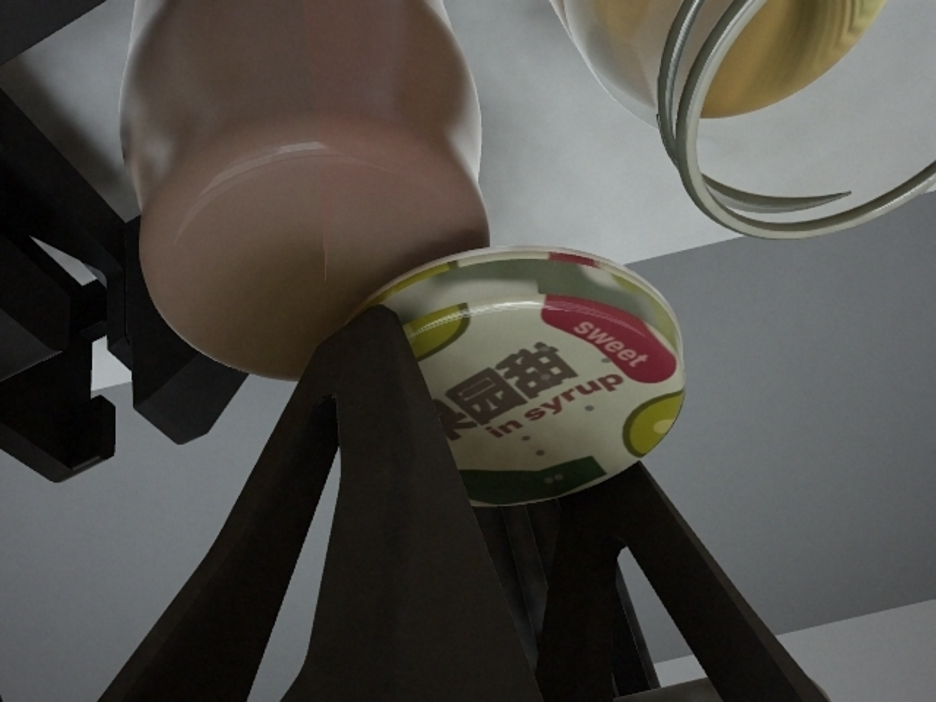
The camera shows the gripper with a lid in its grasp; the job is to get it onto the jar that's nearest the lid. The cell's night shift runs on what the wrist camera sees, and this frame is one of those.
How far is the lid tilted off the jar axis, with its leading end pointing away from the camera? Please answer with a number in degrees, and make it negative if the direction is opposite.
-0.4

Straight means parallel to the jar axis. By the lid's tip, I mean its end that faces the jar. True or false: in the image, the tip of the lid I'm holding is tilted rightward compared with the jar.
True

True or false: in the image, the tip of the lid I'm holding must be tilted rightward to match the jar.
False

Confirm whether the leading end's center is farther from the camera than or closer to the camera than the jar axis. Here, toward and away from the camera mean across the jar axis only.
farther

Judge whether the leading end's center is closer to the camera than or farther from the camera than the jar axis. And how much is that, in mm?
21.5 mm farther

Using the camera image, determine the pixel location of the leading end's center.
[504, 372]

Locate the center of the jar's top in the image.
[325, 281]

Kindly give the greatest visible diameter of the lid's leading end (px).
356

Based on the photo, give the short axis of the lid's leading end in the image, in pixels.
223

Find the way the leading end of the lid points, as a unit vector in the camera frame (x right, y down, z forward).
[-0.08, -0.76, 0.64]

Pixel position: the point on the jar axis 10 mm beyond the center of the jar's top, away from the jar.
[331, 329]

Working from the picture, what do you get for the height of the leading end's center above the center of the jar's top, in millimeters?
7.6

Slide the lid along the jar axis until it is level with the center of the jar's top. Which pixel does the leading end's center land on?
[494, 340]

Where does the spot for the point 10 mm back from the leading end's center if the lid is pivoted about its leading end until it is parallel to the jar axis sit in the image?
[518, 420]

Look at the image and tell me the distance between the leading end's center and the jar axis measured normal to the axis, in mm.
32.8

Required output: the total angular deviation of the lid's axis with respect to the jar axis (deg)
6.9
